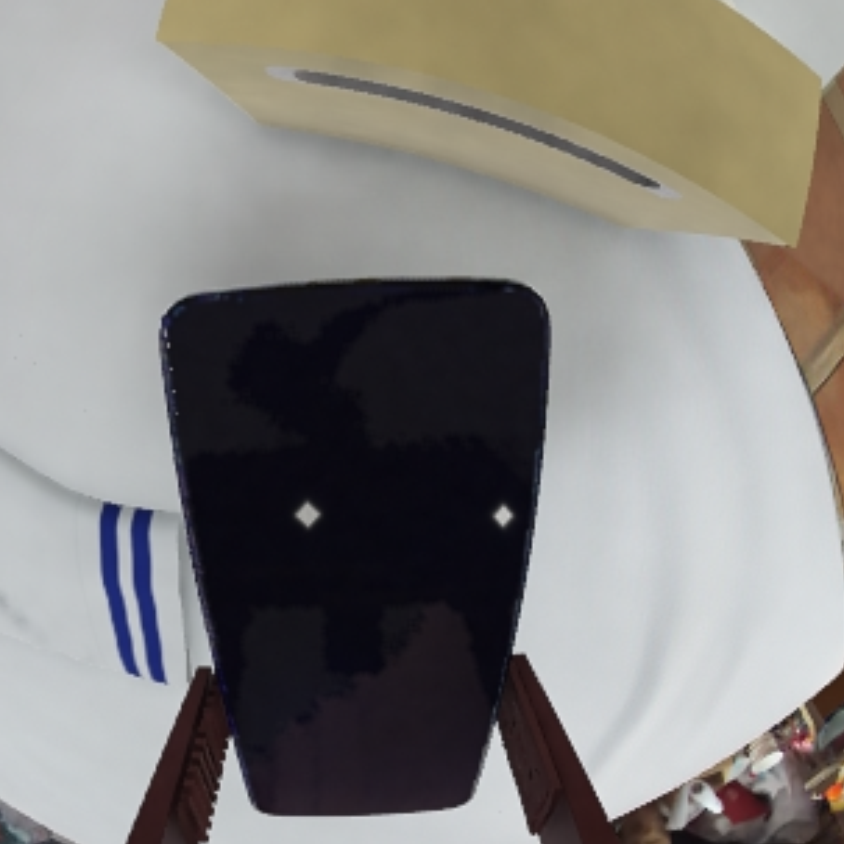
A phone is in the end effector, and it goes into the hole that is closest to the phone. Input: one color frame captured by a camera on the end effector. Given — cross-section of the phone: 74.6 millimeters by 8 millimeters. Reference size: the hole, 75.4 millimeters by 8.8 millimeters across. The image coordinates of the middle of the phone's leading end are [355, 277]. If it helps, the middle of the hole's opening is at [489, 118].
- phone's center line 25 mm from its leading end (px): [360, 410]
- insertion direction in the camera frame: [0.20, -0.86, -0.46]
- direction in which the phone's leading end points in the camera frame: [-0.06, -0.93, -0.35]
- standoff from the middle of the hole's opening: 37 mm
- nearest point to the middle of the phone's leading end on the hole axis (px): [444, 296]
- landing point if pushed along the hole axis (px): [400, 83]
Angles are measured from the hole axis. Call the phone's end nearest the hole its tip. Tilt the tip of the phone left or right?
Right
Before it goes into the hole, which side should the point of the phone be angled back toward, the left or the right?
It should be angled back toward the right.
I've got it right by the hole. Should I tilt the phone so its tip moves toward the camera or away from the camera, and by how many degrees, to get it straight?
Tip toward the camera, 5°
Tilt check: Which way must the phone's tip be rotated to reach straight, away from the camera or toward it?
The tip must be rotated 5° toward the camera.
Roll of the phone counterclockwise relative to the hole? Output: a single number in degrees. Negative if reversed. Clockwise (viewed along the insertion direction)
-4
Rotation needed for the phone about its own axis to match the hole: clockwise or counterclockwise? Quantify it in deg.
counterclockwise, 4°
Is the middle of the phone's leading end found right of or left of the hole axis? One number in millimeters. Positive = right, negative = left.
-17
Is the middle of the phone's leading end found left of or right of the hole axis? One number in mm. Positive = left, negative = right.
17
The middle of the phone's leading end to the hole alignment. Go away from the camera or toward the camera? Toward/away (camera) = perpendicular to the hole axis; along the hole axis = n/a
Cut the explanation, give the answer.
away
